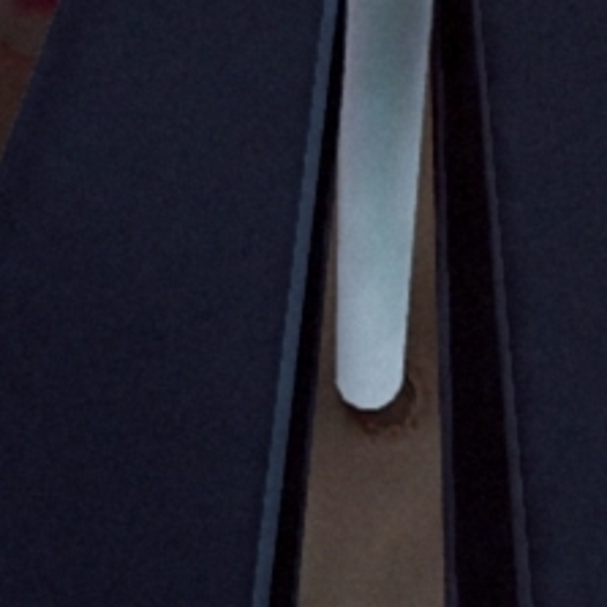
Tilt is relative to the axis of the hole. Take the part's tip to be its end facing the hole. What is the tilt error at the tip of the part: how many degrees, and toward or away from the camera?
2° toward the camera

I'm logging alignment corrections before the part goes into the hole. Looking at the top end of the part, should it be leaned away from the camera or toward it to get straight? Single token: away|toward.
toward

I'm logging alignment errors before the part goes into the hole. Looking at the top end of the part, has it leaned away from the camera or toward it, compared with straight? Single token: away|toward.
away

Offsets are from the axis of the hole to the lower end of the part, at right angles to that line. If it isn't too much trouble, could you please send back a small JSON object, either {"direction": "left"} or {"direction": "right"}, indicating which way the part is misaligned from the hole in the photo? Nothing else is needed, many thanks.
{"direction": "left"}

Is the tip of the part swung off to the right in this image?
Yes.
